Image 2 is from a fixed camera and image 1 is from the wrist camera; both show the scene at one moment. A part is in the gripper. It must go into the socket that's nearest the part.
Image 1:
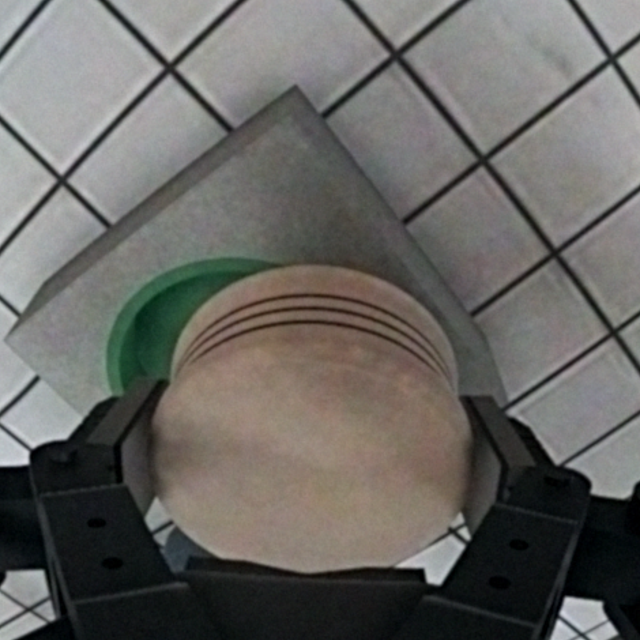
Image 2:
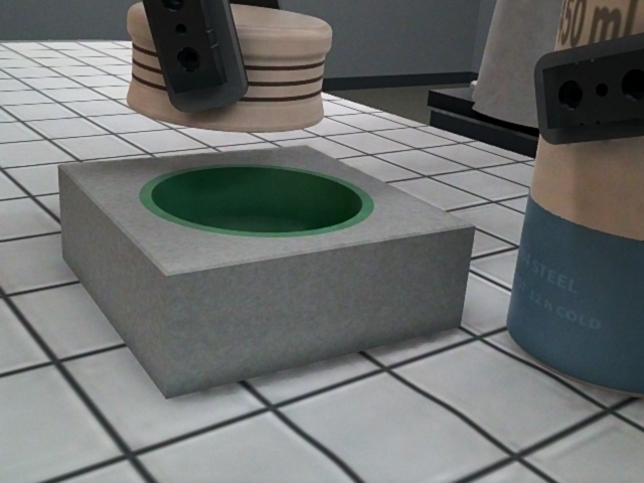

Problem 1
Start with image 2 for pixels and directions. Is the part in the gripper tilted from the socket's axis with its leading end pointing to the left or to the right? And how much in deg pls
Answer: Left, 2 degrees
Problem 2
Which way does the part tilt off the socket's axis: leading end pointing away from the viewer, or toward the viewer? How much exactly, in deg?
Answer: Away, 1 degree
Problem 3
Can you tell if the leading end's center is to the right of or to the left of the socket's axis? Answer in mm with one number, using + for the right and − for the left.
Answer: -11.2
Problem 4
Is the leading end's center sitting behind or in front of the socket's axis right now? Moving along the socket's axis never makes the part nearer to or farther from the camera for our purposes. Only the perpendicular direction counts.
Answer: Behind
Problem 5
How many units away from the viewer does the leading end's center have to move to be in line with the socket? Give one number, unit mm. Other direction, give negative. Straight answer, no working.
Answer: -22.3
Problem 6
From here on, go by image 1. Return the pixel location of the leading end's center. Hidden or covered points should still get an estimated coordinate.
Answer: (314, 389)
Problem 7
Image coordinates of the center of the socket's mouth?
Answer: (240, 382)
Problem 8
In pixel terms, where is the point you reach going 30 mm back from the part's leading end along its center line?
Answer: (309, 485)
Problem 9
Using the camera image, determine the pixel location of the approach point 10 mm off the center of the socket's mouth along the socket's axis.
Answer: (236, 405)
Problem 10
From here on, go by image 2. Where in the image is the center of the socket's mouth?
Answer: (258, 195)
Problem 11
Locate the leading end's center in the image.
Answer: (226, 107)
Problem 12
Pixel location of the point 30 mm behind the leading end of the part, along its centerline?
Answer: (232, 14)
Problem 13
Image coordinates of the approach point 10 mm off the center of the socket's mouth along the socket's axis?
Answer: (259, 165)
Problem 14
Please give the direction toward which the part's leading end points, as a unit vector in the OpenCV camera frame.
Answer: [-0.10, 0.92, 0.37]
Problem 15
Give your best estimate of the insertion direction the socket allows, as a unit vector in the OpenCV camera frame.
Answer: [-0.07, 0.93, 0.36]
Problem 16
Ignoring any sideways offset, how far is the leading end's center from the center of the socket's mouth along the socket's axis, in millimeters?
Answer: 23.0 mm
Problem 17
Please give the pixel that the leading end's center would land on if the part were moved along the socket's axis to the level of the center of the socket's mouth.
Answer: (224, 174)
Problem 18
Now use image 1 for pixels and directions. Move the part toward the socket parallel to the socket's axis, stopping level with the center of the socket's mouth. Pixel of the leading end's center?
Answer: (315, 335)
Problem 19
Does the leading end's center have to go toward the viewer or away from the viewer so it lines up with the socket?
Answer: Away
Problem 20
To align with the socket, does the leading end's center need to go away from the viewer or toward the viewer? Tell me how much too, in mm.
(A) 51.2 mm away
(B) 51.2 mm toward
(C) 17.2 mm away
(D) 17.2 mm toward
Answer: C
